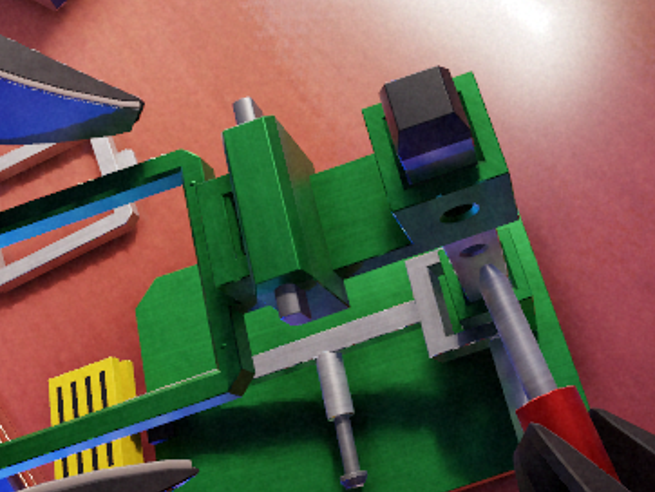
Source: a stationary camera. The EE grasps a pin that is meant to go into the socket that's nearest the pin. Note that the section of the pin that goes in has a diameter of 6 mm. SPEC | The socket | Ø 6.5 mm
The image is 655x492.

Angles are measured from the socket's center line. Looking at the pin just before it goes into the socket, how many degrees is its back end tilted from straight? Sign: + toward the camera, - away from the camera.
+4°

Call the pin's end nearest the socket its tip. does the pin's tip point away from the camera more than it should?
yes

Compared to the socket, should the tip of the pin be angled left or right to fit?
Right.

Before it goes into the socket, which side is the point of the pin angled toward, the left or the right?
It's angled toward the left.

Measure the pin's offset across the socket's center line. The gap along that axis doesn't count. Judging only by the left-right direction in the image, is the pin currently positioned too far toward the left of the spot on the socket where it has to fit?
No
